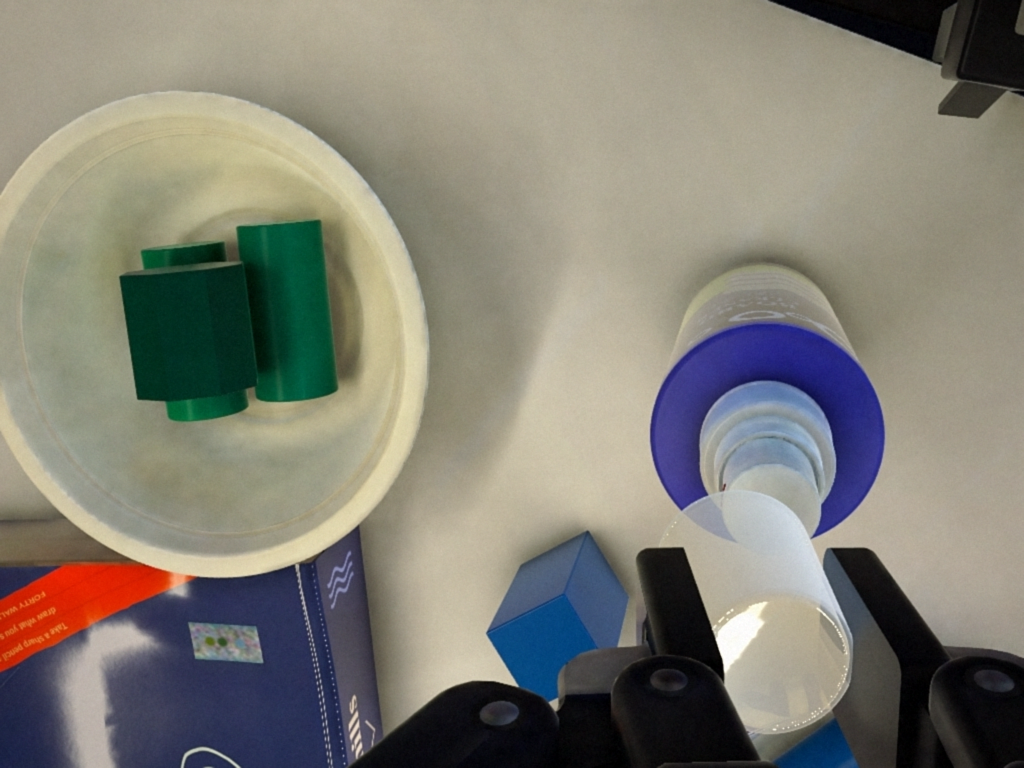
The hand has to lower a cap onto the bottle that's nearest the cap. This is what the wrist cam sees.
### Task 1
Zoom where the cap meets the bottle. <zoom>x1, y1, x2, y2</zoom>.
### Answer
<zoom>590, 370, 950, 730</zoom>
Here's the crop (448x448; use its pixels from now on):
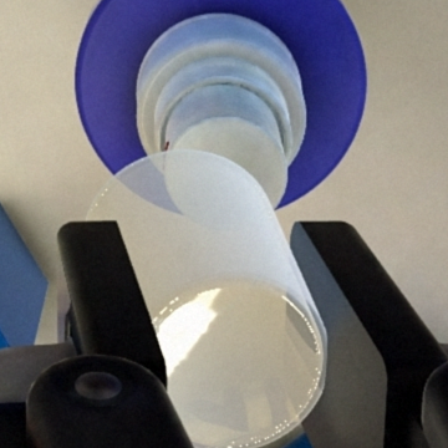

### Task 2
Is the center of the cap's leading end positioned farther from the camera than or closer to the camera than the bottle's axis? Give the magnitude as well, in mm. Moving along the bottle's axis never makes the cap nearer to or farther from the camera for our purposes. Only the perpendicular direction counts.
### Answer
Farther, 0.4 mm

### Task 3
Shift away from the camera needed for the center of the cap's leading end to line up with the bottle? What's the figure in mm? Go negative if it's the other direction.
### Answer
-0.4

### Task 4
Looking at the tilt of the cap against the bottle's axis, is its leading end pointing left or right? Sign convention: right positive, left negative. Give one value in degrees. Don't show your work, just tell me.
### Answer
-10

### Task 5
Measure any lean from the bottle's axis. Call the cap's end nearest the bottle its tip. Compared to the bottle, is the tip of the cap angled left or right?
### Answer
Left.

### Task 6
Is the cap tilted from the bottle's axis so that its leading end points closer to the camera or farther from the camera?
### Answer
Closer

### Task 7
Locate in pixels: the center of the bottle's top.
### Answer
(225, 175)

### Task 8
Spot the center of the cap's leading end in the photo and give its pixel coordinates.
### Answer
(178, 238)

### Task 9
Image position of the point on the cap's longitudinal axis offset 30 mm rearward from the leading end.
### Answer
(227, 360)

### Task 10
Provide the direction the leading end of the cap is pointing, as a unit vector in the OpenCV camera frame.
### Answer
[0.01, -0.29, 0.96]

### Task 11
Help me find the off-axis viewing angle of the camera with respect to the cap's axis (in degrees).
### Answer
27 degrees

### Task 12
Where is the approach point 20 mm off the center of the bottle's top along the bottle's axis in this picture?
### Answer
(228, 223)

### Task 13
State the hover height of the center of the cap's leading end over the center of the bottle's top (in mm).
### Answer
24.7 mm

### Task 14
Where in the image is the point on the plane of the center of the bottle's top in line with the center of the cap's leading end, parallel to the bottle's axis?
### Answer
(180, 177)
